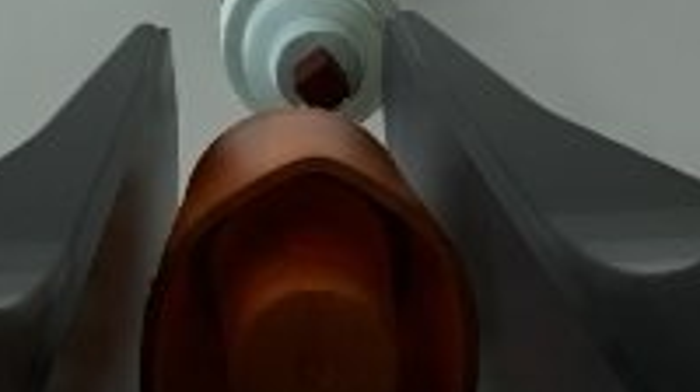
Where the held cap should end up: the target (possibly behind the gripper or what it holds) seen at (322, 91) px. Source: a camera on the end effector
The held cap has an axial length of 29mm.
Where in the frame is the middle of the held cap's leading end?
[295, 215]

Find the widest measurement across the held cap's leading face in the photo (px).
227

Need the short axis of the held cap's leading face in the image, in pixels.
217

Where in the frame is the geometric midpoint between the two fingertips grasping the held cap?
[267, 55]

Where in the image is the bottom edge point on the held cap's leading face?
[295, 323]

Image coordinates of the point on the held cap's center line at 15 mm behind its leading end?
[303, 287]

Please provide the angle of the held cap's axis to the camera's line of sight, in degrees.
17

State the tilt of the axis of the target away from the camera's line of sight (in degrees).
13

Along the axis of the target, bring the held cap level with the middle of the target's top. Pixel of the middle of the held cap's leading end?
[285, 116]

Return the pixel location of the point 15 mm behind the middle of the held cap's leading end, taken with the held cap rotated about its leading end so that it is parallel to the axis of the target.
[303, 286]

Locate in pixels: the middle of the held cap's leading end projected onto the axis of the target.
[341, 184]

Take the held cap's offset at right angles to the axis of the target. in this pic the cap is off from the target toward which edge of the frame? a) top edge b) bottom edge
b

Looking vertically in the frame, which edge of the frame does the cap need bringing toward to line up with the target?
The top edge

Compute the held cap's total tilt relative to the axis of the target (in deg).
0
